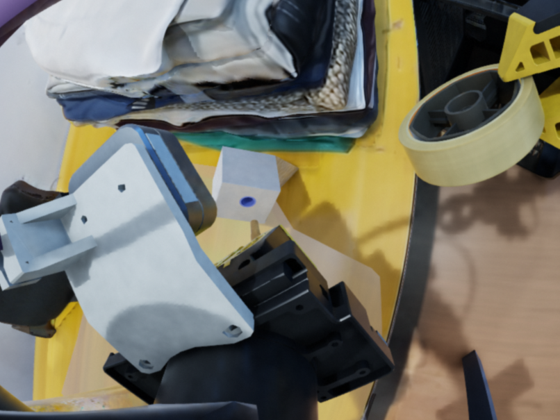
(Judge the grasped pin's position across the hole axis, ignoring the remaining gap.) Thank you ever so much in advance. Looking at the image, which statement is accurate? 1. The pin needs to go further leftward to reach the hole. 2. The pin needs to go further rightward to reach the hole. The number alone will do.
1

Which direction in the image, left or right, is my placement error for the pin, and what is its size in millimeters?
Right, 3.7 mm

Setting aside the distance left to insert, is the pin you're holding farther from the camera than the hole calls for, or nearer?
Nearer

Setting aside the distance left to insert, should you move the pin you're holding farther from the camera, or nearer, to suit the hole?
Farther

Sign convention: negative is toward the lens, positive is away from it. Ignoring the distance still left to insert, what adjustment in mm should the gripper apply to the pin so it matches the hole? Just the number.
2.2

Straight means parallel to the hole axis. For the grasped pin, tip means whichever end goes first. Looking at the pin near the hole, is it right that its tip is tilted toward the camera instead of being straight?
No

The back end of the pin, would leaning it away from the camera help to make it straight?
Yes

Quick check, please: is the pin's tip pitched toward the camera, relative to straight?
No
